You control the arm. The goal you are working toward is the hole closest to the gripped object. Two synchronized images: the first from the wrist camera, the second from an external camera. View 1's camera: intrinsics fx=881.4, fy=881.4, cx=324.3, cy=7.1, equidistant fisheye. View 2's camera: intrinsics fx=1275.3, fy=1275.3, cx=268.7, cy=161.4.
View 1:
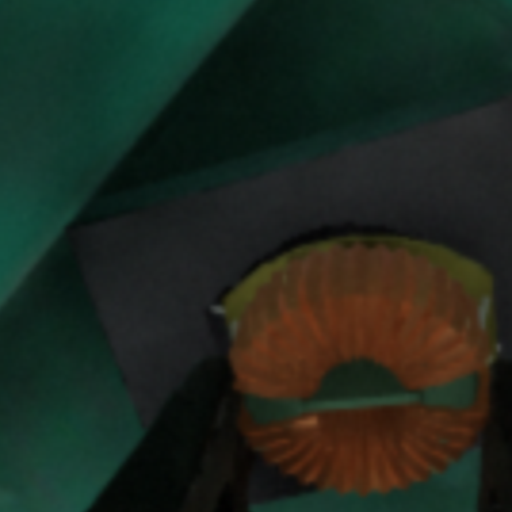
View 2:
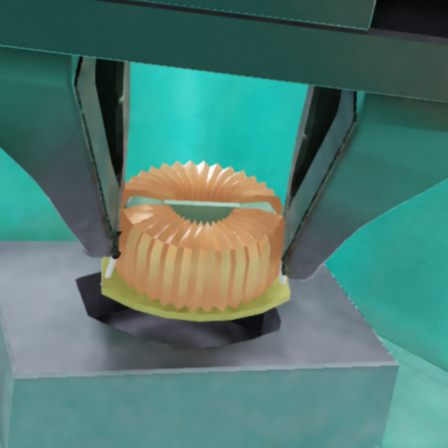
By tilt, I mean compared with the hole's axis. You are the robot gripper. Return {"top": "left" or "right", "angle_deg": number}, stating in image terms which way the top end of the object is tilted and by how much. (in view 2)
{"top": "left", "angle_deg": 2}
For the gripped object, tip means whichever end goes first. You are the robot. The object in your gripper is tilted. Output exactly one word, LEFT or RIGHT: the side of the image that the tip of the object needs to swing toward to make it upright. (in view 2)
LEFT
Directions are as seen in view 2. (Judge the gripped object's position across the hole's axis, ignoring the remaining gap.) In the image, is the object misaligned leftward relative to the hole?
No
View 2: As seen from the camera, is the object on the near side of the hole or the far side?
far
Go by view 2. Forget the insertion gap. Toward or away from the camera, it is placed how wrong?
Too far away from the camera
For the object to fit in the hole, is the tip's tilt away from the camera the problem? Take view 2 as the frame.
Yes
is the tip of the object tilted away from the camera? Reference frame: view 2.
yes
